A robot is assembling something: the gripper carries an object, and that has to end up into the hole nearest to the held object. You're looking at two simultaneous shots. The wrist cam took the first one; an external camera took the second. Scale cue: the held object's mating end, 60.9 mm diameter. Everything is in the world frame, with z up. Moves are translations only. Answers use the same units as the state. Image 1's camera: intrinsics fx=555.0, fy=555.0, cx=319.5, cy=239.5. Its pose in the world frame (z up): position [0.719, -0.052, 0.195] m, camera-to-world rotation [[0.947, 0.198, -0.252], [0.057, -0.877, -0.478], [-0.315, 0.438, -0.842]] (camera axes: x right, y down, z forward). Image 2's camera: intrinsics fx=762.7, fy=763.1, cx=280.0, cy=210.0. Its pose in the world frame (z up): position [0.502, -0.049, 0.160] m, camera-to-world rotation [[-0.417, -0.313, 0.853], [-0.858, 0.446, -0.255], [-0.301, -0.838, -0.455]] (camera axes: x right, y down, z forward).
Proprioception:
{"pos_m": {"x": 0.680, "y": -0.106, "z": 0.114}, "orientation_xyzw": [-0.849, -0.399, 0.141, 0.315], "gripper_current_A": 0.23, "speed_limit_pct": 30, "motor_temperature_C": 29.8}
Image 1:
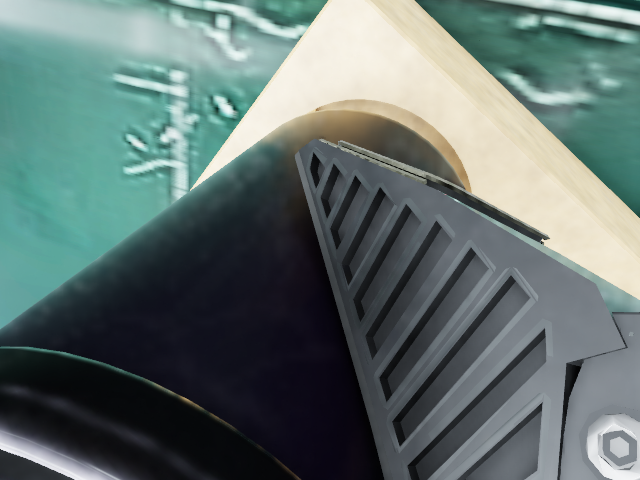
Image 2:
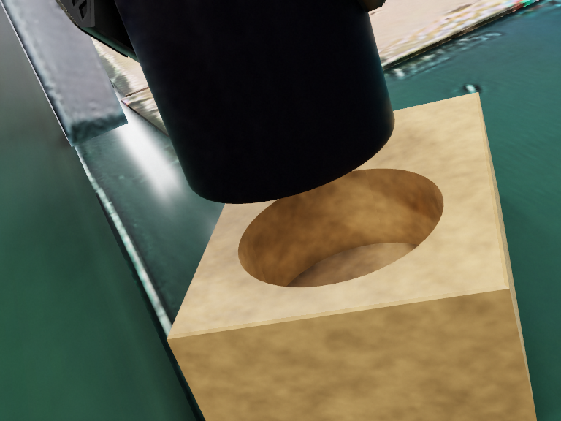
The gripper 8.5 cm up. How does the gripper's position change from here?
{"x": 0.000, "y": 0.000, "z": 0.085}
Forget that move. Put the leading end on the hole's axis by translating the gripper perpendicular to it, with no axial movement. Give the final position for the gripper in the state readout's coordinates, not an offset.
{"x": 0.677, "y": -0.112, "z": 0.114}
